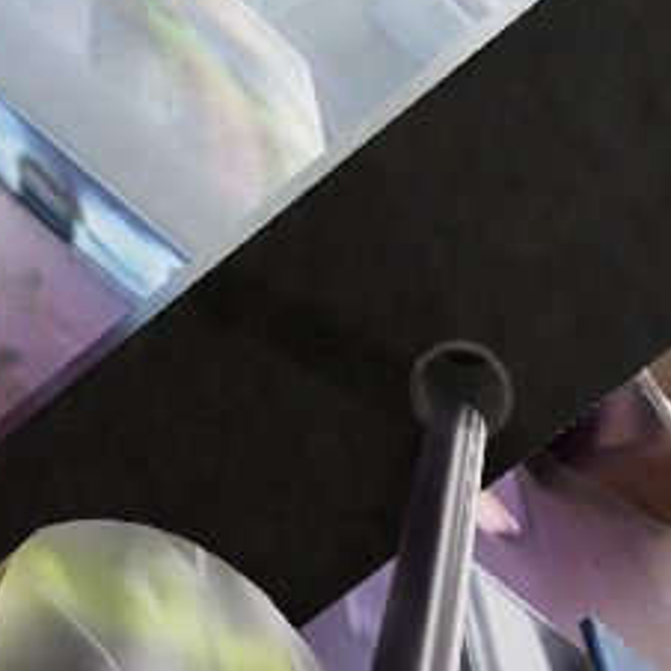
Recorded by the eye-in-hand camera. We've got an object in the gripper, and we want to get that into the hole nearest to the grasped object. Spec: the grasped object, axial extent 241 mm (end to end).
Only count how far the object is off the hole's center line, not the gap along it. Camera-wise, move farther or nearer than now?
Nearer
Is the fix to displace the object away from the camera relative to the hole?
No
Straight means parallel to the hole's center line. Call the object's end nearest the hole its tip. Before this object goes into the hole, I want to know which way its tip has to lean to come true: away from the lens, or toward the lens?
Toward the lens
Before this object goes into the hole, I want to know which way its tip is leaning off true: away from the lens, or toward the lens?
Away from the lens
